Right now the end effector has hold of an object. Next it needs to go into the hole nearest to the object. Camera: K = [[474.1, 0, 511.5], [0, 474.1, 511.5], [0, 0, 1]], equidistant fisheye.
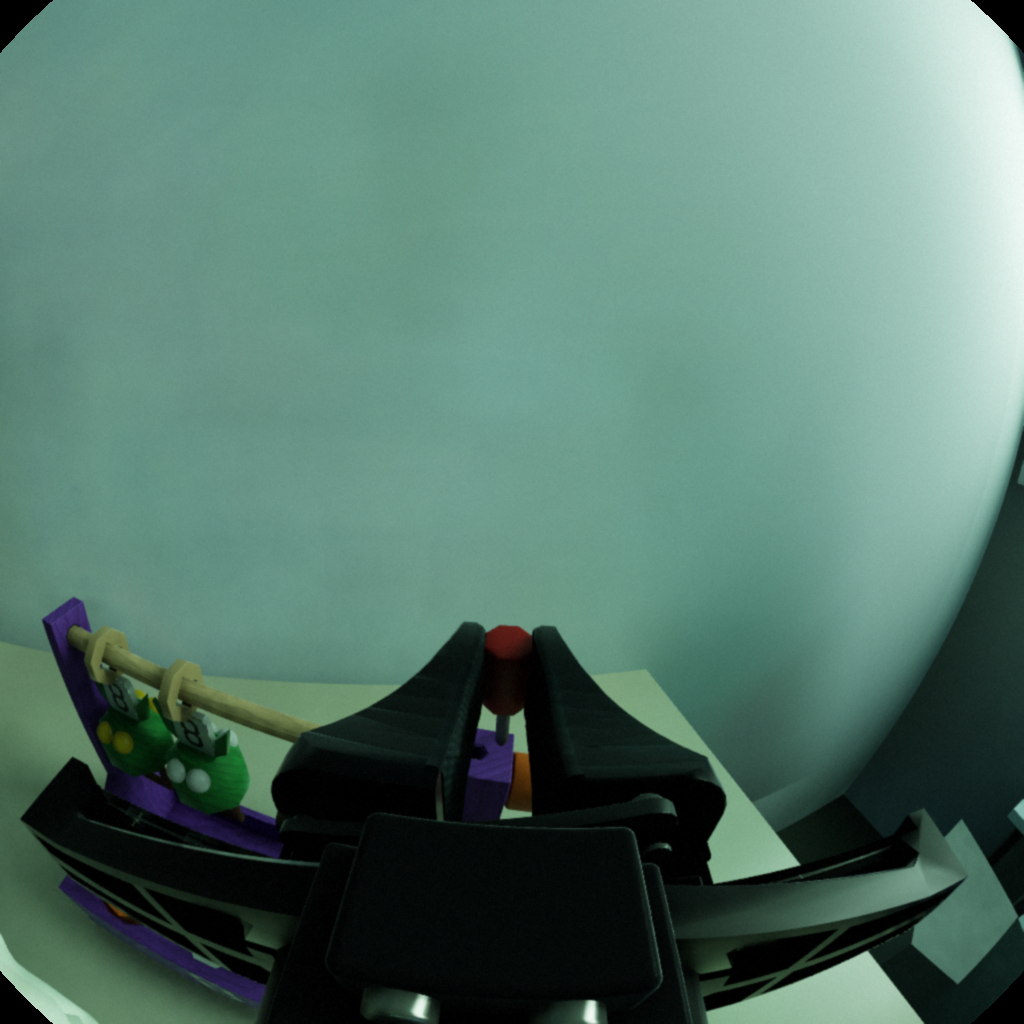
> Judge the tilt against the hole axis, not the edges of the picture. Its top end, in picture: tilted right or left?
left
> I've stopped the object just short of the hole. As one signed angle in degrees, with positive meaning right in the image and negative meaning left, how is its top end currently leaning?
-5.6°
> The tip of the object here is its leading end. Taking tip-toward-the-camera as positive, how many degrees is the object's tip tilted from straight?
-10.3 degrees
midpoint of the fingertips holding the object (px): (507, 654)
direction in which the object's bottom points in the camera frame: [-0.05, 0.87, 0.49]
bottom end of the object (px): (501, 744)
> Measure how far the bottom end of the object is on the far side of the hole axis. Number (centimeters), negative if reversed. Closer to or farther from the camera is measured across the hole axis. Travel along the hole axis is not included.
0.25
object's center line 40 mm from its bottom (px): (507, 661)
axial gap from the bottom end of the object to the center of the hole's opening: 0.35 cm
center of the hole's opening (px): (475, 751)
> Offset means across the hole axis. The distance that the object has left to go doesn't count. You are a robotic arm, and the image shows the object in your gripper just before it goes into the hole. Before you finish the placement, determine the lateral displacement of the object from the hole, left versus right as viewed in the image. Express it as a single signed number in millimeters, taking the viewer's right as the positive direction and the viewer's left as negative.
+7.4 mm
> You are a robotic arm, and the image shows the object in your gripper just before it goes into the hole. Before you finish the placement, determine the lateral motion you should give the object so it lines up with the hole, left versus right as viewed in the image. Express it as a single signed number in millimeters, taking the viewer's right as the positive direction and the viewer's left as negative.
-7.4 mm
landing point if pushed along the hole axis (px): (499, 750)
